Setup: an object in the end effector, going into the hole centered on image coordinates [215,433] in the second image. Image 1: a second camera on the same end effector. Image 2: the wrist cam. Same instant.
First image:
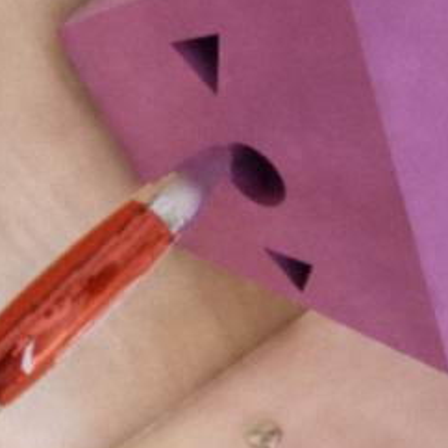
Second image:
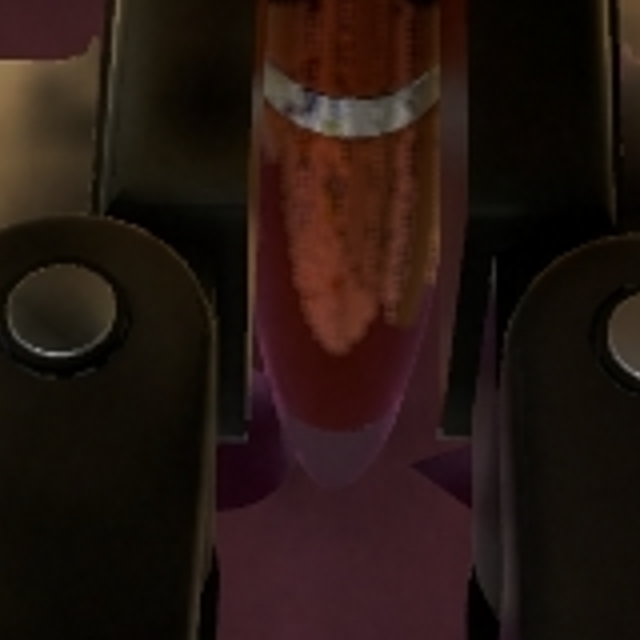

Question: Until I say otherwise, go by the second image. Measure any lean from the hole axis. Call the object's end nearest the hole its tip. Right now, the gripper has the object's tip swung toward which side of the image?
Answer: Right
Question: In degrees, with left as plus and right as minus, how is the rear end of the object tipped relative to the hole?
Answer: +6°
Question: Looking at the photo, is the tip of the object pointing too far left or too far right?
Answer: It's pointing too far right.
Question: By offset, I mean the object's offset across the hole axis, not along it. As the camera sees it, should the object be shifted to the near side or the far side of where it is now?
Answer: the far side
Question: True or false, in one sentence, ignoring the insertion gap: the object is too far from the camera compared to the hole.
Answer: False, it is not too far from the camera.
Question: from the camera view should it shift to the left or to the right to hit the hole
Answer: to the left
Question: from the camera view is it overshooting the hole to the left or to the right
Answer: to the right
